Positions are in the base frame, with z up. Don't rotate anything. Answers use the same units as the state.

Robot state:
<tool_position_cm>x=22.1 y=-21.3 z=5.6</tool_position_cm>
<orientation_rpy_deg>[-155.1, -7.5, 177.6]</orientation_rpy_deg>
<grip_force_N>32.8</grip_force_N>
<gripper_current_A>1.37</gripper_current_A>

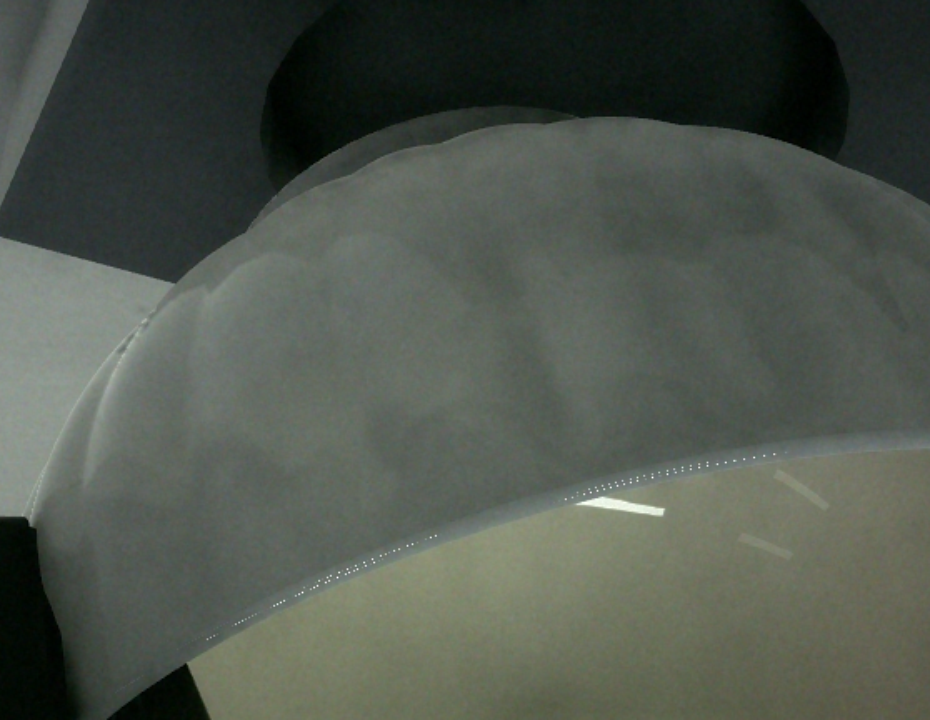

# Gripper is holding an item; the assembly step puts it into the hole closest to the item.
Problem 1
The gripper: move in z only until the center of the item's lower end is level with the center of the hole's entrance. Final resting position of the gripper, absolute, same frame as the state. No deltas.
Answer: x=22.1 y=-21.3 z=4.5

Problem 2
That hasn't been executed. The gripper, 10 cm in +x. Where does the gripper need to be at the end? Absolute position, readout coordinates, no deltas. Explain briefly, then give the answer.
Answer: Now at x=22.1 y=-21.3 z=5.6
Move by x=10.0 y=0.0 z=0.0
x: 22.1 + 10.0 = 32.1
y: -21.3 + 0.0 = -21.3
z: 5.6 + 0.0 = 5.6
Answer: x=32.1 y=-21.3 z=5.6
